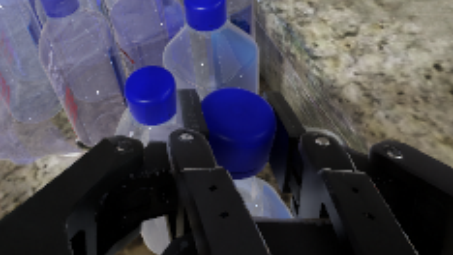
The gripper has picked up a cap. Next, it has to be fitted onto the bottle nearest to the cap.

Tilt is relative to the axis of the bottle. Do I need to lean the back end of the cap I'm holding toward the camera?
Yes.

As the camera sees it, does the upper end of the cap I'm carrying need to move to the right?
No

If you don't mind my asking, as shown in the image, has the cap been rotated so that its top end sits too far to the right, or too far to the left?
Its top end sits 10° too far to the right.

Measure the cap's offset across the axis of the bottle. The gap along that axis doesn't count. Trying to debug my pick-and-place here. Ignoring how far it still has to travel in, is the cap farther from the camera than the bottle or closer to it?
Farther

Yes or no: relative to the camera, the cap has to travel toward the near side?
Yes
